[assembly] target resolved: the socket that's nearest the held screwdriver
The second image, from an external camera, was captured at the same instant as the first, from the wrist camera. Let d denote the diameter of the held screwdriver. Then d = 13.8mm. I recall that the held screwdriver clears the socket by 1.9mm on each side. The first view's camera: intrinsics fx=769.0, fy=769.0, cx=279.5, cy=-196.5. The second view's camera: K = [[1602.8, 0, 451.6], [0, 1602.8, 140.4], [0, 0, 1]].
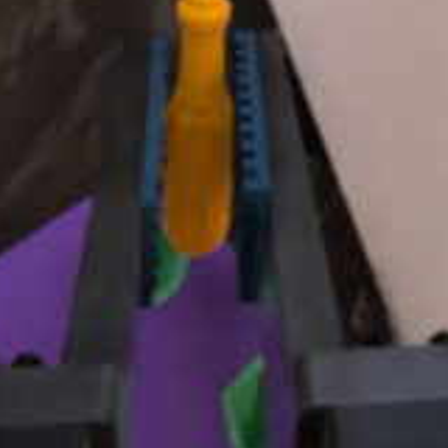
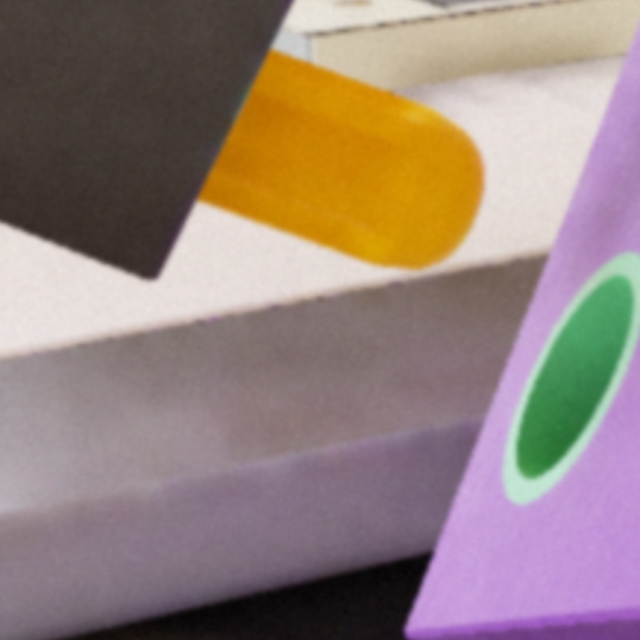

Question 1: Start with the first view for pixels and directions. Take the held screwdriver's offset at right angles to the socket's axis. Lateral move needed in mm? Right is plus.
-12 mm
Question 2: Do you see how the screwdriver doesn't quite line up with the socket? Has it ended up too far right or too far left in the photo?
It's ended up too far right.
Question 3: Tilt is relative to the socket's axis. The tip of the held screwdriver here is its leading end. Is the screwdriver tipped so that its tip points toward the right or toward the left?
Its tip points toward the right.
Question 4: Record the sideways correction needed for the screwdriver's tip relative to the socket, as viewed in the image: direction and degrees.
Left, 5°
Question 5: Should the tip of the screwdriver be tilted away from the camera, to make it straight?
Yes
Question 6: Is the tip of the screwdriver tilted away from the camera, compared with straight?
No
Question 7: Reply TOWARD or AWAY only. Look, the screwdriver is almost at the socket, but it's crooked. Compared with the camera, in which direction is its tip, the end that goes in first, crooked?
TOWARD
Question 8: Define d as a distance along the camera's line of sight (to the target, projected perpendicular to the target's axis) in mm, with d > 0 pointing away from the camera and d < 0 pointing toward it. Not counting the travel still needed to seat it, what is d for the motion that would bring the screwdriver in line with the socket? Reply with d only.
3
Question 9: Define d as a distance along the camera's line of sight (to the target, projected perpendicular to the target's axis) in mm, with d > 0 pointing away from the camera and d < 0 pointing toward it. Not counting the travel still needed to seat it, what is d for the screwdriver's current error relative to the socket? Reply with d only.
-3
